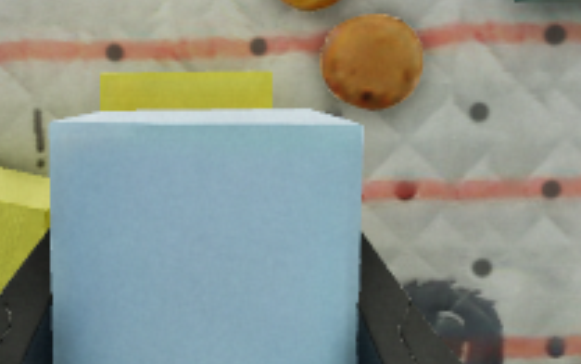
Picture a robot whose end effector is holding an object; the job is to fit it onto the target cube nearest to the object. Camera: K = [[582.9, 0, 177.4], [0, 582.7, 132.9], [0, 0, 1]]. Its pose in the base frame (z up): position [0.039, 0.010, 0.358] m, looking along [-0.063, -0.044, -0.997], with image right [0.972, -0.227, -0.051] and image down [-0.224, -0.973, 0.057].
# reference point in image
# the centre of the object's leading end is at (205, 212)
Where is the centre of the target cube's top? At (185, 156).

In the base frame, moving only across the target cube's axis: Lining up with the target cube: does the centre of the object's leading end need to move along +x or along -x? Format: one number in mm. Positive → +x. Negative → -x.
-4.1
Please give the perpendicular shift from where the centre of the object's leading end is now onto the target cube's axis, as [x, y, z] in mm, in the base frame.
[-4.1, 14.4, 0.0]
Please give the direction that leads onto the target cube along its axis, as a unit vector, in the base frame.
[0.00, 0.00, -1.00]
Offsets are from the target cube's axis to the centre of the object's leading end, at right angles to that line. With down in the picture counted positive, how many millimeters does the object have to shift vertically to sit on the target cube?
-13.1 mm
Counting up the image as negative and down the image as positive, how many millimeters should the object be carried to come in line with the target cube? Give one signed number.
-13.1 mm
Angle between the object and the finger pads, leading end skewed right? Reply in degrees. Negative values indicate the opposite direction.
-0.1
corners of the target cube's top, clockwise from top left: (97, 71), (273, 70), (272, 242), (99, 240)
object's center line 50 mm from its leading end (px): (203, 263)
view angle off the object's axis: 12.5 deg
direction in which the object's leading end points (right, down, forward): [0.05, -0.08, 1.00]
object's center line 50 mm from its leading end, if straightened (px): (204, 257)
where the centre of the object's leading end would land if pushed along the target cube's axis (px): (205, 193)
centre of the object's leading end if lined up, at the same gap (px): (181, 168)
